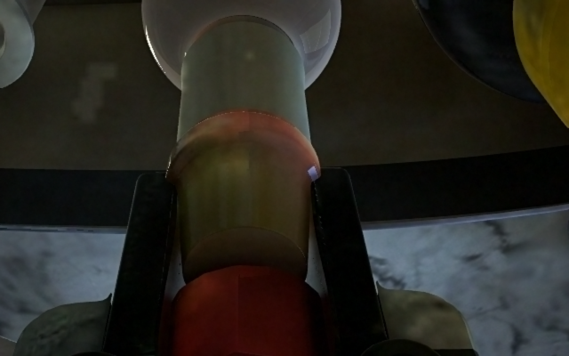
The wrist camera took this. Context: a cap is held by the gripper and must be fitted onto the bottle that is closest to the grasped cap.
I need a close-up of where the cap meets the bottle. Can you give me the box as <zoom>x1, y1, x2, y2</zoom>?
<zoom>120, 136, 340, 356</zoom>
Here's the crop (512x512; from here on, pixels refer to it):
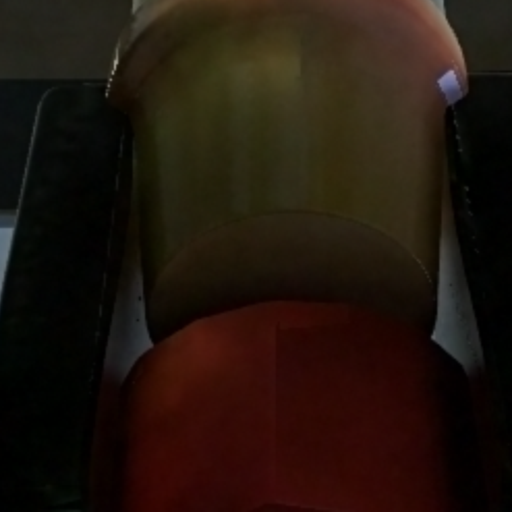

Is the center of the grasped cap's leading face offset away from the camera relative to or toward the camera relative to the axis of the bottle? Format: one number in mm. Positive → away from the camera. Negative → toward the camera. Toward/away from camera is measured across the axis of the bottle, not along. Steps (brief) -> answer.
Leading end at [296, 430], bottle at [292, 318]
Gap along the axis ≈ 2.6 mm
Pushed straight on, it lands at [295, 398]
Its miss has a component of 80.3 px away from the camera
Scale that way ≈ 10.72 px/mm
Offset = 80.3 / 10.72 = 7.5 mm
Answer: 7.5

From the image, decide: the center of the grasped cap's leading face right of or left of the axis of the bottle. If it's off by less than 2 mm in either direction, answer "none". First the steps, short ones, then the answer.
Leading end at [296, 430], bottle at [292, 318]
Gap along the axis ≈ 2.6 mm
Pushed straight on, it lands at [295, 398]
Its miss has a component of 2.5 px right
Scale that way ≈ 15.78 px/mm
Offset = 2.5 / 15.78 = 0.2 mm
Answer: none
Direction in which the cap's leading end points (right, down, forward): [-0.06, -0.62, 0.78]
